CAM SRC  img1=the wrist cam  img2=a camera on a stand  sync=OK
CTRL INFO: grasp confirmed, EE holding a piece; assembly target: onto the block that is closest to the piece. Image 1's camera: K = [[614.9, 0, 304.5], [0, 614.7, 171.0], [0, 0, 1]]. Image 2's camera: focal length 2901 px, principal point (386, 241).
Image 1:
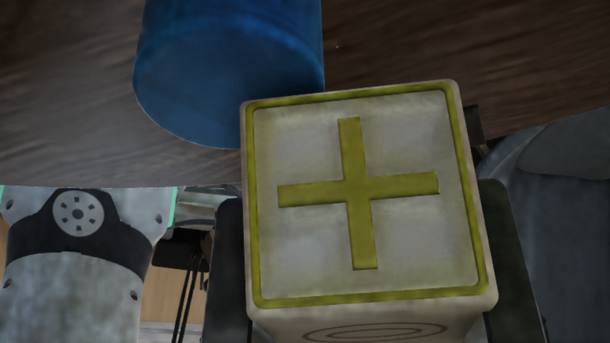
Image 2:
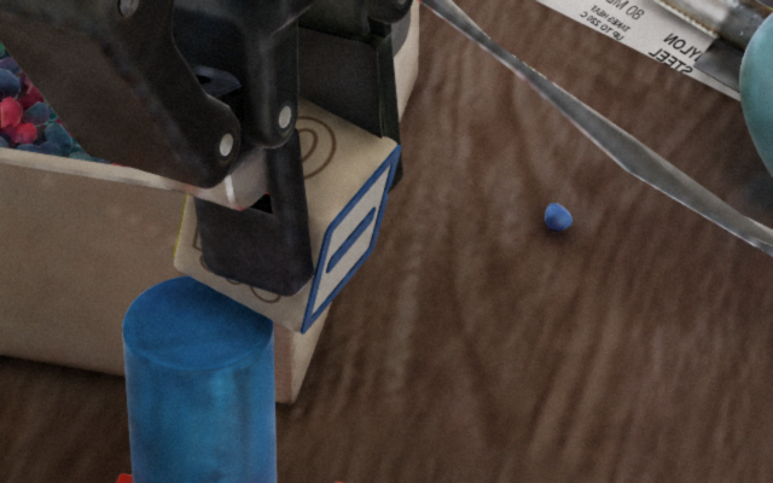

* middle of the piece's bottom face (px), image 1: (352, 136)
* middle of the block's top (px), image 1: (229, 96)
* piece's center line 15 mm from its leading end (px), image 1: (358, 228)
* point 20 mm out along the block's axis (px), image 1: (222, 209)
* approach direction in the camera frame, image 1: [-0.02, -0.83, 0.55]
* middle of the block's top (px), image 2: (197, 321)
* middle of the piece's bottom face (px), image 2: (272, 258)
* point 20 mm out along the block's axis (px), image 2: (194, 243)
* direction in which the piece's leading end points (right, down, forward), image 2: [-0.14, 0.69, 0.71]
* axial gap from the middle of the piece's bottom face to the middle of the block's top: 5 mm
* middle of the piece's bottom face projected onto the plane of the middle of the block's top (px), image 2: (273, 279)
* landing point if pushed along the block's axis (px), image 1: (350, 110)
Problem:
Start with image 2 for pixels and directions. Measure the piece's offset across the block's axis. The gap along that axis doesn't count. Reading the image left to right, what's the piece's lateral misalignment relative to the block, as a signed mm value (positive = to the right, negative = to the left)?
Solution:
+15 mm
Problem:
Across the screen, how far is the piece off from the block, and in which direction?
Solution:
15 mm to the right
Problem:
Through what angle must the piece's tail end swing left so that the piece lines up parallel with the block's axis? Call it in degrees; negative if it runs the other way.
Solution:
7
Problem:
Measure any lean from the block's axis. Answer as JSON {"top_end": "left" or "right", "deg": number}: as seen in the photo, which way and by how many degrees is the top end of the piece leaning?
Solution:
{"top_end": "right", "deg": 7}
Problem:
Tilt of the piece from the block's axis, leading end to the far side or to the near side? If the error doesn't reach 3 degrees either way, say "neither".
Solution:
far side
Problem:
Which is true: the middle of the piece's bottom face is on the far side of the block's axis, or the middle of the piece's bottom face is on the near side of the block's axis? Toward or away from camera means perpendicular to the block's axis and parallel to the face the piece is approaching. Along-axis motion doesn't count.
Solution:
far side
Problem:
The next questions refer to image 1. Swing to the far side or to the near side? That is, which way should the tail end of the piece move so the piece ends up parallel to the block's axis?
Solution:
near side
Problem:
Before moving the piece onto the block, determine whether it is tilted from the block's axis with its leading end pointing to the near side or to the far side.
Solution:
near side
